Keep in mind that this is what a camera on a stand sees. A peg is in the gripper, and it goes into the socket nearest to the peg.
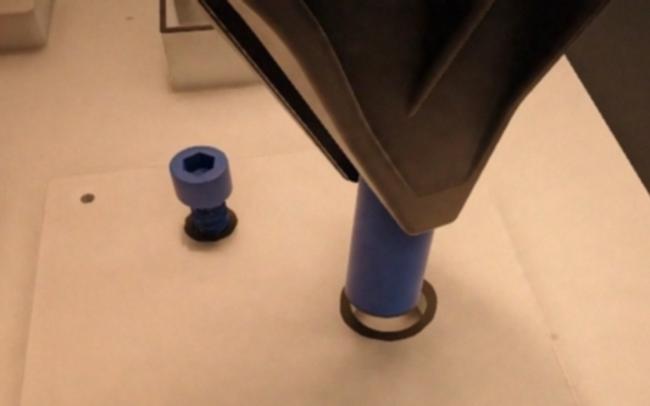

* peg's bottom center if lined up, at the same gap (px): (389, 281)
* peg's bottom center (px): (382, 292)
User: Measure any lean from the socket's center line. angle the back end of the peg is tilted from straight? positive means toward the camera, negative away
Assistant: -6°
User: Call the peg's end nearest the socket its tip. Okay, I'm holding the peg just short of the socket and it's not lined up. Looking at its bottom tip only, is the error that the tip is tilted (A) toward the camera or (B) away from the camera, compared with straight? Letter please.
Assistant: A
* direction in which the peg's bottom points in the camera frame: [-0.17, 0.71, 0.68]
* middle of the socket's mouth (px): (388, 301)
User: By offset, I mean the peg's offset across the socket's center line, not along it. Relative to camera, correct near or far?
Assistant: Far
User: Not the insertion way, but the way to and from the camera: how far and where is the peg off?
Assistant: 3 mm too close to the camera
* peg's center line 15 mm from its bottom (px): (391, 239)
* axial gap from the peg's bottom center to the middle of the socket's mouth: 7 mm
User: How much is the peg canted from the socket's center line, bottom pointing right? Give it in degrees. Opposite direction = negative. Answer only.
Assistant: -7
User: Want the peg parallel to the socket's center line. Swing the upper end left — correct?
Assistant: yes
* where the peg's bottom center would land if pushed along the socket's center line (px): (381, 312)
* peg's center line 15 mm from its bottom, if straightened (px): (382, 244)
